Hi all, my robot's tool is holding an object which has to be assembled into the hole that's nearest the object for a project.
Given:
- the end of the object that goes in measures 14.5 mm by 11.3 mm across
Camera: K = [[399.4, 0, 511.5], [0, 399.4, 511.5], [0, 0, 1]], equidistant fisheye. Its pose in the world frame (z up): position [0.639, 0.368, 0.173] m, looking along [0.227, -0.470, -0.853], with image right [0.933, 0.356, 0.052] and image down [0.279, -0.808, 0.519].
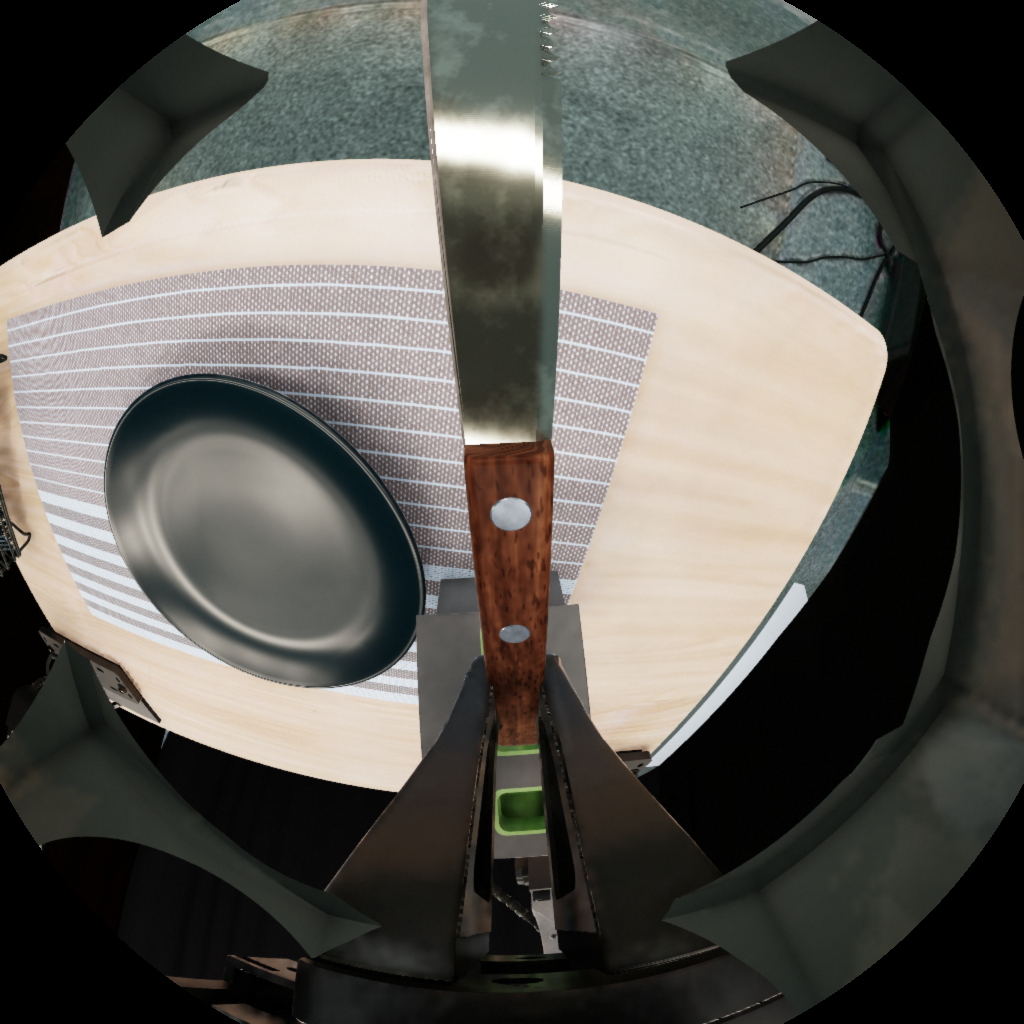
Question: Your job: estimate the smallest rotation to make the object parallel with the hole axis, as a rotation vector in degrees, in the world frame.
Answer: [26, 10, 2]
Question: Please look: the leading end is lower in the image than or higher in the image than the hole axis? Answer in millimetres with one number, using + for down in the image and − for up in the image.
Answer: -2
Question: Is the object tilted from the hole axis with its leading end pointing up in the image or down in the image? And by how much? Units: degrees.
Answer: 28° down
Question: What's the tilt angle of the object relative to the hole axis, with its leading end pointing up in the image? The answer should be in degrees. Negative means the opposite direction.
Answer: -28
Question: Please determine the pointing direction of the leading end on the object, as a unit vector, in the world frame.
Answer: [0.38, -0.92, -0.10]
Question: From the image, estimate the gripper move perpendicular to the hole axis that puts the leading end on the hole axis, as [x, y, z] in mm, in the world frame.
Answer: [0.5, -0.9, 1.5]
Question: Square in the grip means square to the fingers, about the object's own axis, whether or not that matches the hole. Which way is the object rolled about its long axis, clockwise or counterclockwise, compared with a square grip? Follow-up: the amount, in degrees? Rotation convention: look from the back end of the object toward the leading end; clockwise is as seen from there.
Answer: 1° counterclockwise
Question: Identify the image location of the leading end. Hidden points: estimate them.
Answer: (517, 732)
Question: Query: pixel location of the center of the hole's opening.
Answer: (518, 729)
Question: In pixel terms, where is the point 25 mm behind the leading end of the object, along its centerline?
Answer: (516, 699)
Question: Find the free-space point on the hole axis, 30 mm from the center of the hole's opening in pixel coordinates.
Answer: (518, 739)
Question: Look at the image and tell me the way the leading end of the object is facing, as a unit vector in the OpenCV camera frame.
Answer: [0.02, 0.80, 0.60]
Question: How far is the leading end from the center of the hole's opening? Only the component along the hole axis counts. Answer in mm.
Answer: Hard to tell from nearly end-on: probably 21 to 38 mm. A side view would settle it.
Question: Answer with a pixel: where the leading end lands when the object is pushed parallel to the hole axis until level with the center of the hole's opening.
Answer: (517, 725)
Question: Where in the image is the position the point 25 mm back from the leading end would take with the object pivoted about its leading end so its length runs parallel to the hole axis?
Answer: (516, 743)
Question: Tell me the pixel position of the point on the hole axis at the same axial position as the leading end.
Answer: (518, 737)
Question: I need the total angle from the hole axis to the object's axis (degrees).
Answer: 28
